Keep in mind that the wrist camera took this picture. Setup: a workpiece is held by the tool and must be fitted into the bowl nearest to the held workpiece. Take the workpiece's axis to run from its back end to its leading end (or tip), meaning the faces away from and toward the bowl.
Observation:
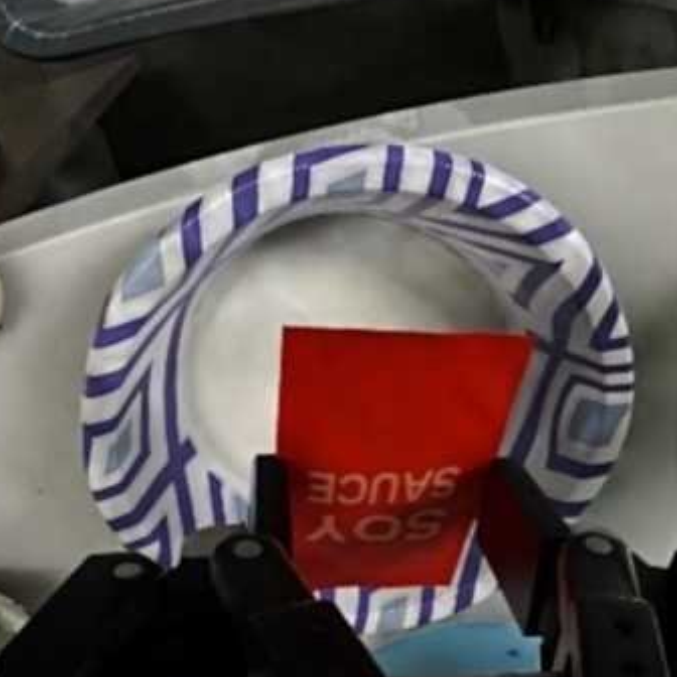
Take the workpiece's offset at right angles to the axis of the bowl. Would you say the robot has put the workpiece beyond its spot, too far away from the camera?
No
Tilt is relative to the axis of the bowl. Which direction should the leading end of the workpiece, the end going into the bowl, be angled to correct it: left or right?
left
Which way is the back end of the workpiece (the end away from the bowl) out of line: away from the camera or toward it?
Away from the camera
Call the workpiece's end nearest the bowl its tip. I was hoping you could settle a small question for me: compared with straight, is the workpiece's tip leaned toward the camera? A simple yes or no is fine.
Yes
